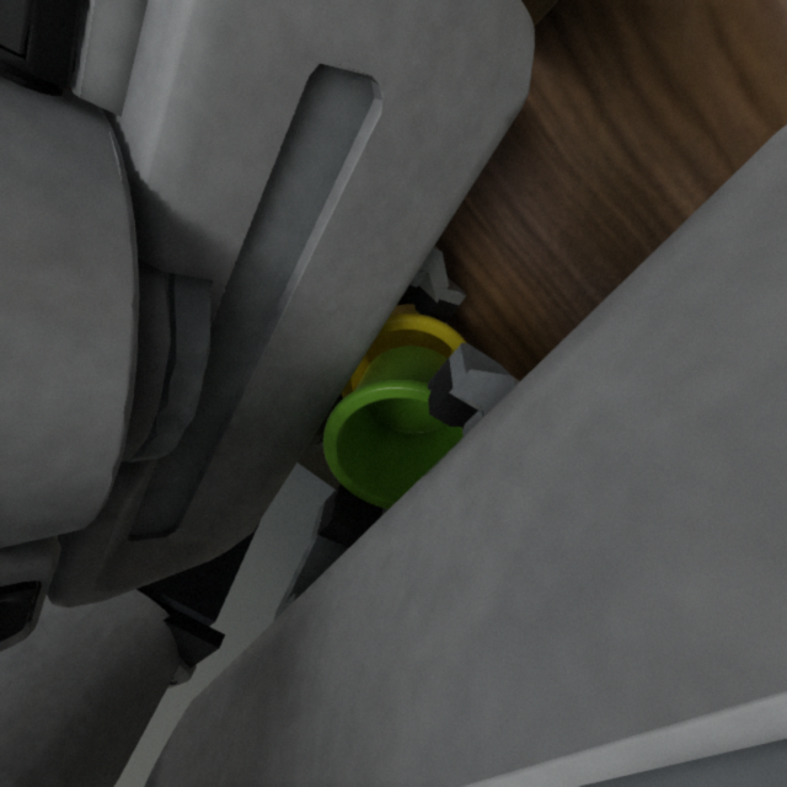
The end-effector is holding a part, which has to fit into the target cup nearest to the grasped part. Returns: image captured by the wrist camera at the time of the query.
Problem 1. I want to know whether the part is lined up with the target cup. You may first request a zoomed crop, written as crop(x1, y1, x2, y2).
crop(360, 220, 620, 480)
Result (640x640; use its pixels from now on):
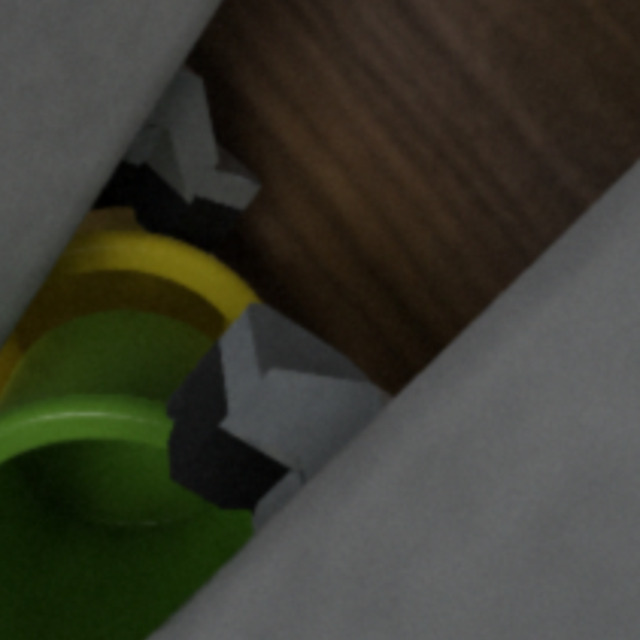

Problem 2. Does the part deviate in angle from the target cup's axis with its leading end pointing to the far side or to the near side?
Near side

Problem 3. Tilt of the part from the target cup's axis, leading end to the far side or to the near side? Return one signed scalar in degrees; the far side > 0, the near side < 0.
-2

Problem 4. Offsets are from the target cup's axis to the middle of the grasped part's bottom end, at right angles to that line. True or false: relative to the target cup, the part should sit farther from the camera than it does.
False

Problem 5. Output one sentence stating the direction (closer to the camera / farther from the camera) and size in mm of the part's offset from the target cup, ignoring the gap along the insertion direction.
The part is 1.1 mm farther from the camera.

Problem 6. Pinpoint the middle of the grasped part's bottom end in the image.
(127, 424)

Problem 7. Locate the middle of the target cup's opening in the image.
(115, 402)

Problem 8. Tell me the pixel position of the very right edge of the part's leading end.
(255, 432)

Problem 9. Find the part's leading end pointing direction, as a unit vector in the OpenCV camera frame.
[0.11, -0.52, 0.84]

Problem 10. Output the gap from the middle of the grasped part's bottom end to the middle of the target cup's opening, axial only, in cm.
0.51 cm

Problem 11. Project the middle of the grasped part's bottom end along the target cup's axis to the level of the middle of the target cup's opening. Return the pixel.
(127, 409)
